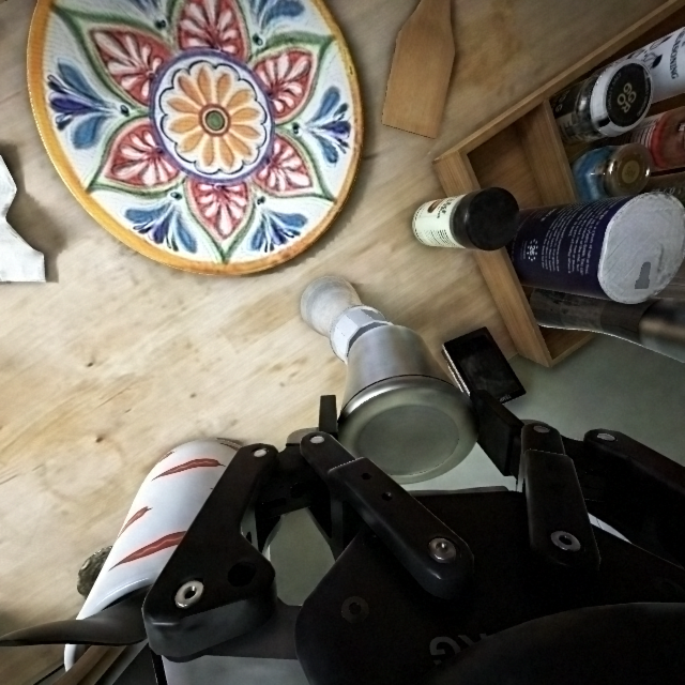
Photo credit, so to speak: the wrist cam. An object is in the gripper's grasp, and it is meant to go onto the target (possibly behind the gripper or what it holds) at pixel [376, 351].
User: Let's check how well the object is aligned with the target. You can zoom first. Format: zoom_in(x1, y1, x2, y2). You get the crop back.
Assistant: zoom_in(280, 290, 470, 480)
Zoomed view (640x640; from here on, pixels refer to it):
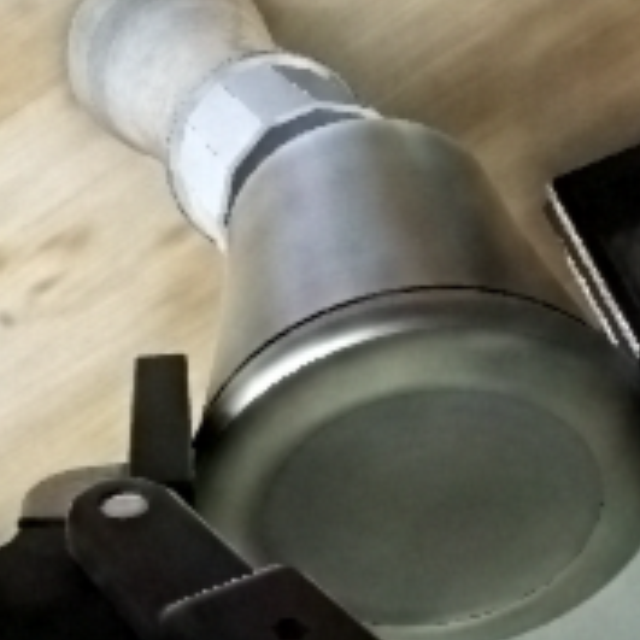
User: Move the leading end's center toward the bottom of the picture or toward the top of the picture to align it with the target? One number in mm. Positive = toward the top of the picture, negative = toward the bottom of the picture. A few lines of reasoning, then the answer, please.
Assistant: Leading end at [362, 235], target at [323, 207]
Gap along the axis ≈ 24.5 mm
Pushed straight on, it lands at [320, 195]
Its miss has a component of 12.1 px toward the top of the picture
Scale that way ≈ 4.91 px/mm
Offset = 12.1 / 4.91 = 2.5 mm
Answer: -2.5
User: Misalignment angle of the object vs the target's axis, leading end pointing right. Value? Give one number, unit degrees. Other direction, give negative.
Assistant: 10
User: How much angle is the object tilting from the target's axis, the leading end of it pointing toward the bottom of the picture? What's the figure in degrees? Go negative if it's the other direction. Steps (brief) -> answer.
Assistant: Leading end at [362, 235]
50 mm back along its center line: [412, 443]
If it were straight, that would be at [487, 353]
The difference has a component of 93.1 px toward the bottom of the picture
At about 6.6 px/mm, that's 93.1 / 6.6 = 14.1 mm
Its tail end leans asin(14.1 / 50) = 16° that way, so its leading end points toward the top of the picture
Answer: -16
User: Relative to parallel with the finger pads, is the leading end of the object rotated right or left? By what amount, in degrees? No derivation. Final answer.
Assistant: Right, 1 deg
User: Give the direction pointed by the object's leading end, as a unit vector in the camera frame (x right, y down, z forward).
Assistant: [-0.03, -0.54, 0.84]
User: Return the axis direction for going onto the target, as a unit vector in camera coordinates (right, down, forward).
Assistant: [-0.22, -0.27, 0.94]
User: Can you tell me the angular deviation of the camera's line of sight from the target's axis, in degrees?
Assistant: 25 deg
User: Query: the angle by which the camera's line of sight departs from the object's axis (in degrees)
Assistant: 37 deg
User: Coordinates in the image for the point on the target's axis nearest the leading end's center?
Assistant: [366, 248]
